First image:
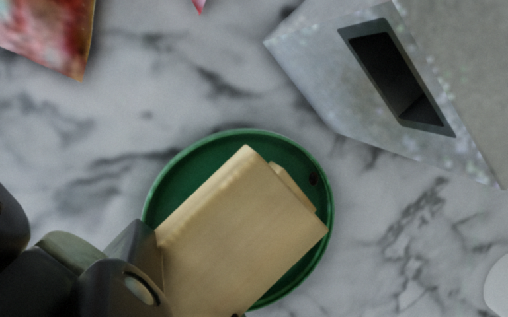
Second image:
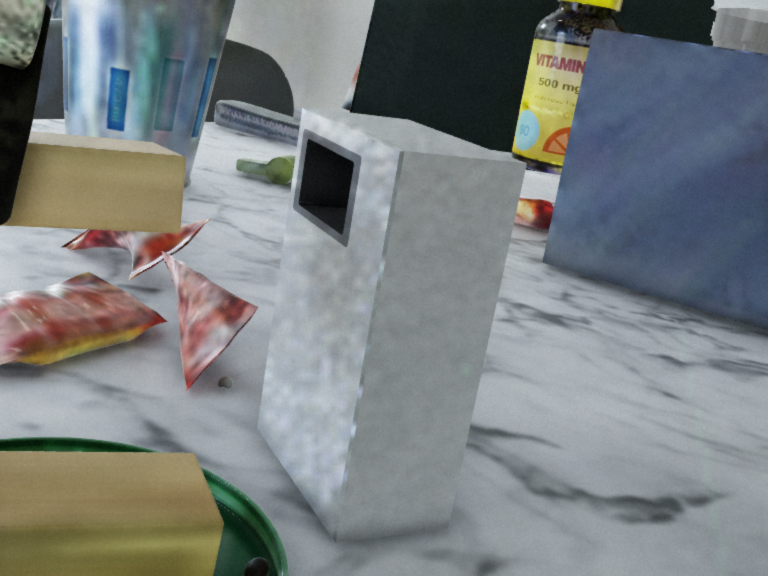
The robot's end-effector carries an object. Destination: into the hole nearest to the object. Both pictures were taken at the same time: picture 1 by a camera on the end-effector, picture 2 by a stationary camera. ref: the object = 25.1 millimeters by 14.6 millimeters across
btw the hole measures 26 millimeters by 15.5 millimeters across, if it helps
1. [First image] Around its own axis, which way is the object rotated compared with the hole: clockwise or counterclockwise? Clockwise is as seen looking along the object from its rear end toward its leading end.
Counterclockwise
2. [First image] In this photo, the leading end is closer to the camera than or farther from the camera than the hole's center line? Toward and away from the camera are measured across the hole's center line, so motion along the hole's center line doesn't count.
Farther
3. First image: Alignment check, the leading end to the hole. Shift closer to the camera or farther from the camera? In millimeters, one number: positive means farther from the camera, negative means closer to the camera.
-2.8
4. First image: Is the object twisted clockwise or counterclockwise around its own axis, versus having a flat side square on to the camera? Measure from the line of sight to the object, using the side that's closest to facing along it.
Clockwise
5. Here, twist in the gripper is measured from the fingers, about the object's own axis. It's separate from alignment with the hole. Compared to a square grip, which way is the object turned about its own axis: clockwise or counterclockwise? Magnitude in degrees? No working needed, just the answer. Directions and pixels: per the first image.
0°
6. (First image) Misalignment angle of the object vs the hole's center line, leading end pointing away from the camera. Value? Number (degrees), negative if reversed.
0
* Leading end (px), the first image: x=286, y=184
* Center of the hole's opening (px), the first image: x=394, y=81
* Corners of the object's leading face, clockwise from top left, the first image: x=245, y=142, x=257, y=152, x=330, y=230, x=308, y=209
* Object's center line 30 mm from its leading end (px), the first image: x=193, y=273
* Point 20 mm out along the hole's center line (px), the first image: x=331, y=140
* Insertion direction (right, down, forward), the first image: [0.73, -0.68, 0.02]
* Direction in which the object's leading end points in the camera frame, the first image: [0.72, -0.69, 0.02]
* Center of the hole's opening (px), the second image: x=324, y=184
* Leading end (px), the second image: x=167, y=185
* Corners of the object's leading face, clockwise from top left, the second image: x=155, y=142, x=187, y=156, x=180, y=234, x=149, y=211
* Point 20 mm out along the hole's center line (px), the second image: x=235, y=177
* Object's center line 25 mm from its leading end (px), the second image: x=33, y=176
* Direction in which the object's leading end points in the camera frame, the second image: [0.88, 0.01, 0.48]
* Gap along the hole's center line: 34.4 mm
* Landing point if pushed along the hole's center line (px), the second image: x=325, y=196
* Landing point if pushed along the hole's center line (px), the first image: x=391, y=86
